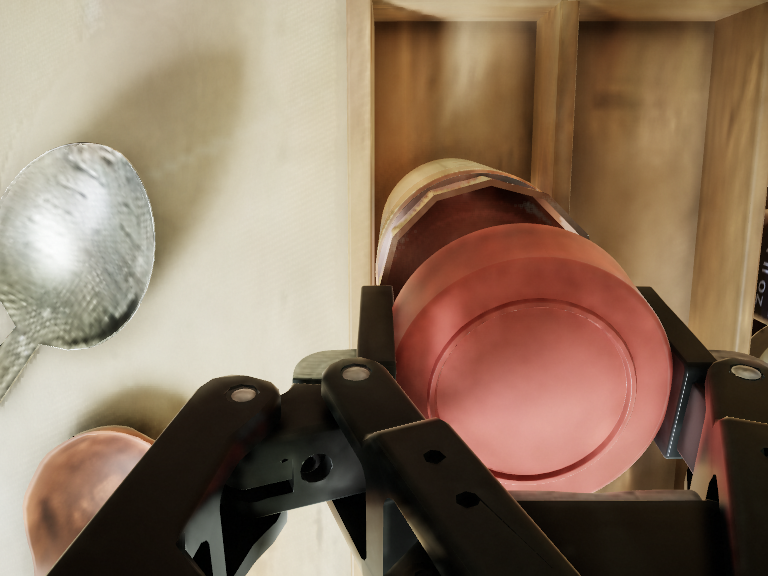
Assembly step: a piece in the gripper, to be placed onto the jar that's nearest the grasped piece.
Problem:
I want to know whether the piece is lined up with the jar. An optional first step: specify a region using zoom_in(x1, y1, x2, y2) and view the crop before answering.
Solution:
zoom_in(280, 50, 740, 510)
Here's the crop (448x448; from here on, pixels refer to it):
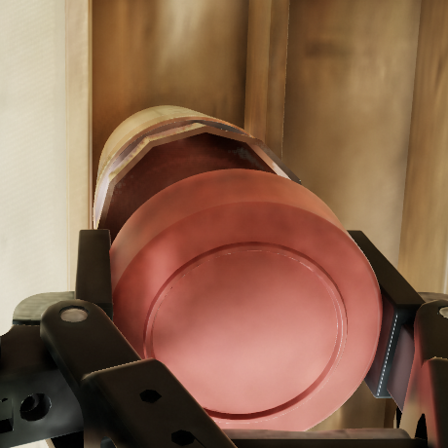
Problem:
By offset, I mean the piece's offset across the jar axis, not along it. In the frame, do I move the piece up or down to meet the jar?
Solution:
up
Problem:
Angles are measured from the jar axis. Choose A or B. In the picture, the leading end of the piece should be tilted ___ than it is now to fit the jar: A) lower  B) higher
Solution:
A
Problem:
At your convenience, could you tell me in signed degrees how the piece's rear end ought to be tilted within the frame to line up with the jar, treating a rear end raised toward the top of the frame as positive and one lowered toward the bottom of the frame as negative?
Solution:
+10°
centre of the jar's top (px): [203, 235]
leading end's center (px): [227, 291]
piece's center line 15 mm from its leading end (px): [240, 323]
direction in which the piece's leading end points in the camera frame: [-0.01, -0.36, 0.93]
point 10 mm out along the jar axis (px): [210, 244]
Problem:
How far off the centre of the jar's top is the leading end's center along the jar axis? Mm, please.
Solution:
Unclear from nearly end-on: roughly 2 to 20 mm. A look from the side would help.
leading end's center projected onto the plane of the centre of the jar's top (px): [221, 280]
